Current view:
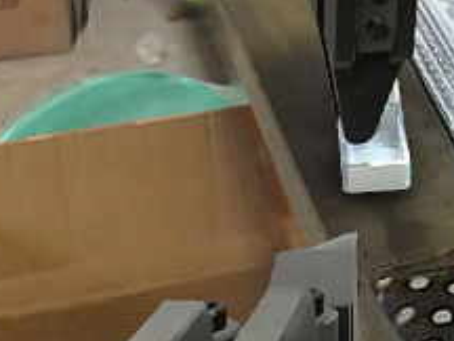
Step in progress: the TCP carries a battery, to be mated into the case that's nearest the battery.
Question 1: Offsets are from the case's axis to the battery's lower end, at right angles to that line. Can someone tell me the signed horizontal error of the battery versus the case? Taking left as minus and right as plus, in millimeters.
-4 mm
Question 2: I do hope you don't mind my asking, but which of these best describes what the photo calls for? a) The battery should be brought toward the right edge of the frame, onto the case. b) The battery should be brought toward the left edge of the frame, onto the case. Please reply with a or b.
a
